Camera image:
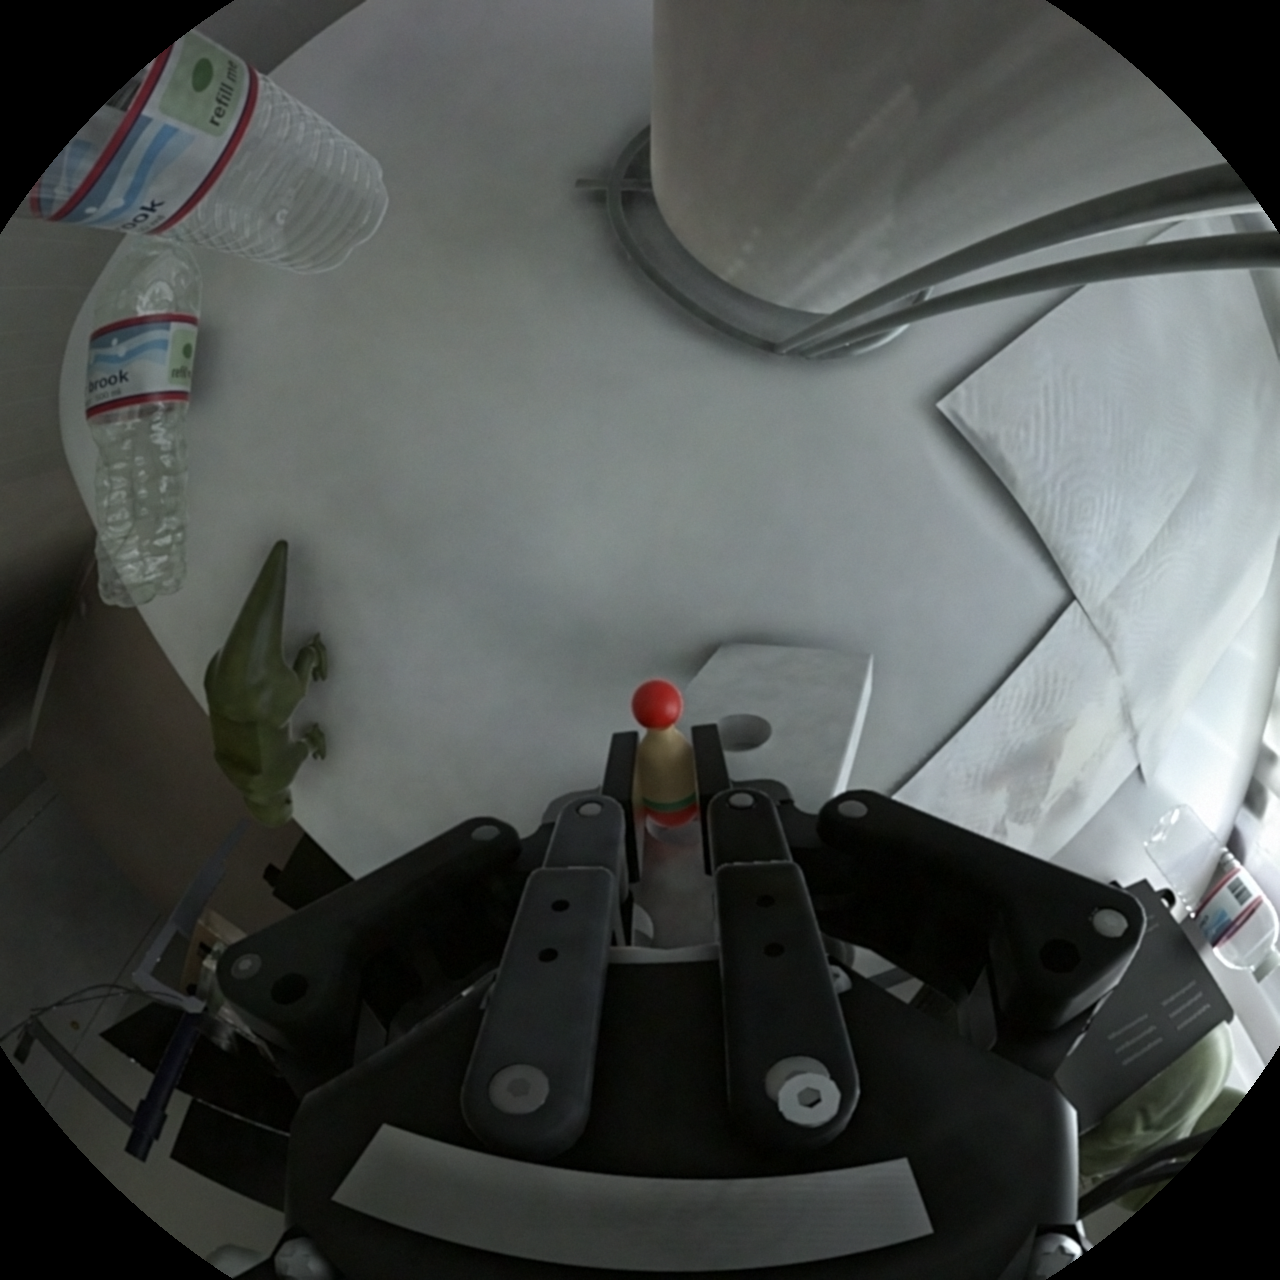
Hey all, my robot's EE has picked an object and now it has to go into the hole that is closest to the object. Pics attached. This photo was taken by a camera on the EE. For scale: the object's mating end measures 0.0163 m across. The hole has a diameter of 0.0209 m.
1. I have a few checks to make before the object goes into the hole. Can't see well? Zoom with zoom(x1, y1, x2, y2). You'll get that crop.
zoom(560, 670, 780, 890)
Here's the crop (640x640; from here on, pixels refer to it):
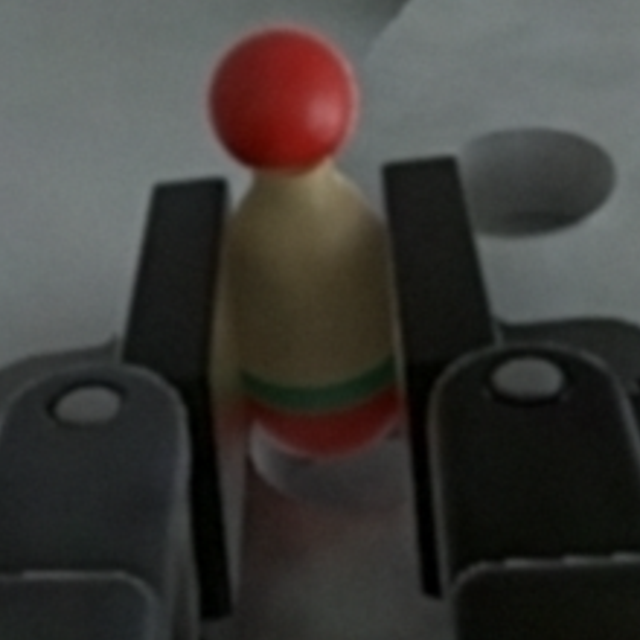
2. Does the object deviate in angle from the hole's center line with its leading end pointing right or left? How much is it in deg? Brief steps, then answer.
Leading end at [331, 414]
30 mm back along its center line: [287, 144]
If it were straight, that would be at [283, 140]
The difference has a component of 3.3 px right
At about 12.57 px/mm, that's 3.3 / 12.57 = 0.3 mm
Its back end leans asin(0.3 / 30) = 1° that way, so its leading end points left
Answer: left, 1 deg
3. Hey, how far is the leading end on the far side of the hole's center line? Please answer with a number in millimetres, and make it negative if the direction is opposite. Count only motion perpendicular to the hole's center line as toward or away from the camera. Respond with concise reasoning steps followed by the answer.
Leading end at [331, 414], hole at [365, 427]
Gap along the axis ≈ 0.8 mm
Pushed straight in, it lands at [332, 420]
Its miss has a component of 11.7 px to the far side
Scale that way ≈ 7.41 px/mm
Offset = 11.7 / 7.41 = 1.6 mm
Answer: 1.6
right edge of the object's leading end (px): [402, 403]
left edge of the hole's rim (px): [250, 445]
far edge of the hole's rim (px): [352, 353]
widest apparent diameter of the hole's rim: 233 px
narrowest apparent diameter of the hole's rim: 156 px
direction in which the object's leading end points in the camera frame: [0.15, 0.90, 0.41]
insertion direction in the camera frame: [0.16, 0.90, 0.39]
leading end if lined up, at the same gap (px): [364, 421]
